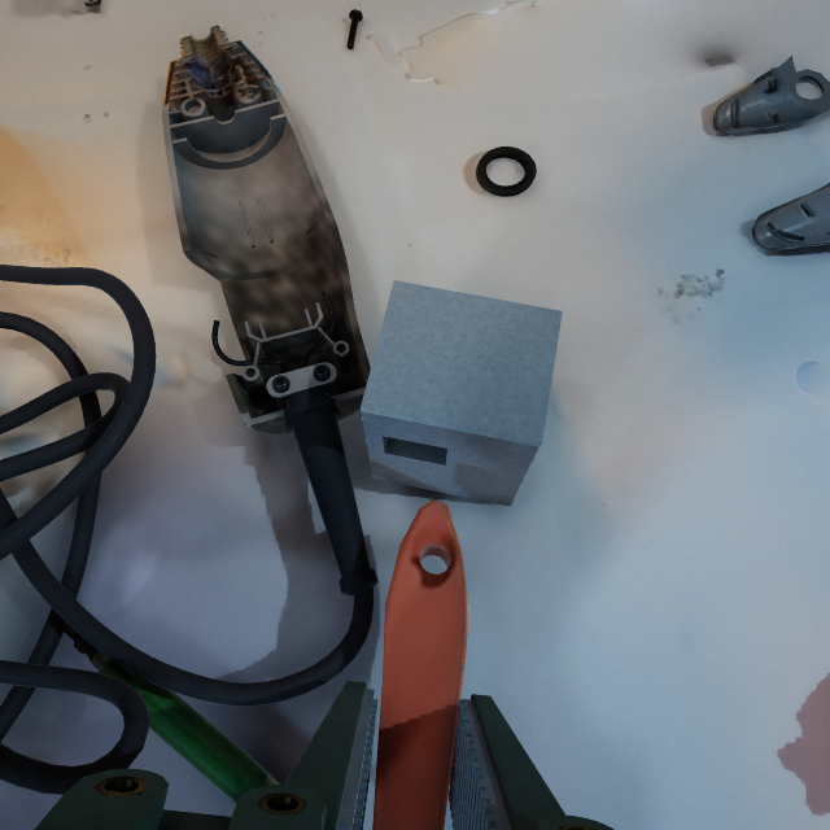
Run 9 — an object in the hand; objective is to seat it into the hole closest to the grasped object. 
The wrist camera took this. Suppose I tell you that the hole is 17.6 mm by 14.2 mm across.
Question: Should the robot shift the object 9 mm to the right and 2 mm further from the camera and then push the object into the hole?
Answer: No. That move goes the wrong way. Tilt the object's tail end 4° to the left and 4° further from the camera, pivoting on its leading end. Move the object 9 mm to the left and 2 mm further from the camera. Then push it straight in.

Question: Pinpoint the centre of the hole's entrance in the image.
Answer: [414, 450]

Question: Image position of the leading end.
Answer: [436, 507]

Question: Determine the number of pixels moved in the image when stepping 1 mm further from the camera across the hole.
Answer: 1.2

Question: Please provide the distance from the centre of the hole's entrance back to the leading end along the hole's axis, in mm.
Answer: 15

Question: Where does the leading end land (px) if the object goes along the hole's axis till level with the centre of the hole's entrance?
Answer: [446, 455]
